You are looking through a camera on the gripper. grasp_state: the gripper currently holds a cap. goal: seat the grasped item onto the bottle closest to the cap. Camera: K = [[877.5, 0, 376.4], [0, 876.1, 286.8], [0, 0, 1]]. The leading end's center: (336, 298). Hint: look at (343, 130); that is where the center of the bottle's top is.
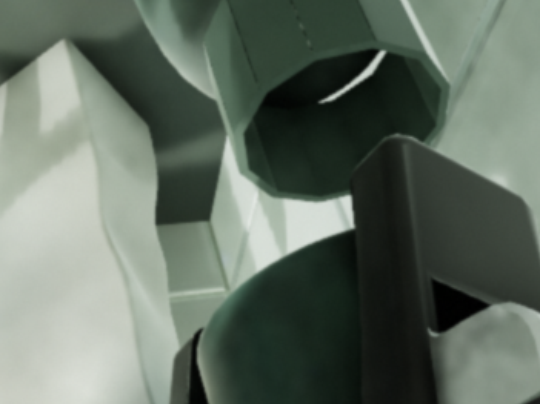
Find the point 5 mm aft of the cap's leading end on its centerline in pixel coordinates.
(349, 333)

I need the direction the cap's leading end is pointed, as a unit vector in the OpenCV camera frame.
[-0.33, -0.86, 0.40]

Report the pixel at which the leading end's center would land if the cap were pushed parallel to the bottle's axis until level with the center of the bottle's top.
(277, 133)

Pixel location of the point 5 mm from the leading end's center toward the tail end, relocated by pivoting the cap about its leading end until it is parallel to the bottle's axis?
(348, 331)

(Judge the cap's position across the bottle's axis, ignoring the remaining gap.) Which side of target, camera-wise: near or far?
Near.

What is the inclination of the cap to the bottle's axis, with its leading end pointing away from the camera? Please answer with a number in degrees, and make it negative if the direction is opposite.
-6

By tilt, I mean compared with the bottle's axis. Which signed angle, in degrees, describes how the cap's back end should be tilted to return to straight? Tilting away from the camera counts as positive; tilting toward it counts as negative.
-6°

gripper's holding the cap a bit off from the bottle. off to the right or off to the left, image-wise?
to the left
